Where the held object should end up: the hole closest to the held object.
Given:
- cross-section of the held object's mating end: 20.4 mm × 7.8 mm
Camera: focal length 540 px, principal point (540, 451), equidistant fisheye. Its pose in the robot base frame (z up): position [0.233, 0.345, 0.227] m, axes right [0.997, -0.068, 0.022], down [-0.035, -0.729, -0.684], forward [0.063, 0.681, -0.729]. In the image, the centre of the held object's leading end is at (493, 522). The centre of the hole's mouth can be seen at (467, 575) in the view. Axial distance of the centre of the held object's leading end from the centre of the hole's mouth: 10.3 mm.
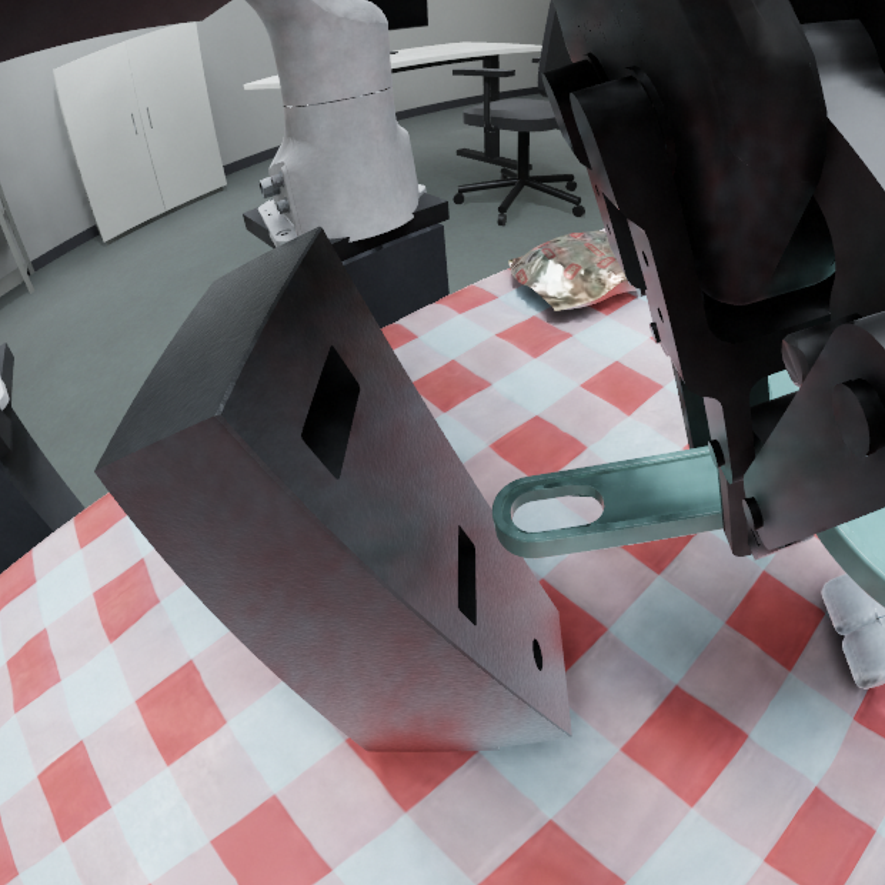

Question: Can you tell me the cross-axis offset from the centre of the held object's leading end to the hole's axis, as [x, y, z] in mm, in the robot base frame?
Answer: [2.6, -8.0, -7.7]
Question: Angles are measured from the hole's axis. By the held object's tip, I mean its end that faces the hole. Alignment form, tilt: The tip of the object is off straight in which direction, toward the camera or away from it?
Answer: The tip is off straight by 13° toward the camera.
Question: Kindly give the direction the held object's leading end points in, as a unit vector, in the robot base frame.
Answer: [-0.99, -0.07, -0.08]
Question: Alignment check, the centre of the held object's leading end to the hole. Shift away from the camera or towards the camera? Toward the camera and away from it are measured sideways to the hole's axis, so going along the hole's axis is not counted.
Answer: Away
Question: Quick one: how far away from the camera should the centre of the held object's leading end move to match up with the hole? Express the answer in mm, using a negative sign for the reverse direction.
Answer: 2
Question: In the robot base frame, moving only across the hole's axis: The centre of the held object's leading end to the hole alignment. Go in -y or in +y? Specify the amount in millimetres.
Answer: 8 mm -y
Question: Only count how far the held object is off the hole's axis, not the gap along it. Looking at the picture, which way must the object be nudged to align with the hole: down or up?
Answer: Down
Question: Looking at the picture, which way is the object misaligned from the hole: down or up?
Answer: Up
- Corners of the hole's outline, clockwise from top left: (458, 523), (475, 546), (476, 627), (457, 608)
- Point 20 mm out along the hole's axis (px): (544, 558)
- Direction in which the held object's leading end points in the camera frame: [-0.99, 0.14, -0.05]
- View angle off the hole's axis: 70°
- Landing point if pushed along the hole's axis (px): (454, 531)
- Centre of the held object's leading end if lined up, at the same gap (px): (506, 566)
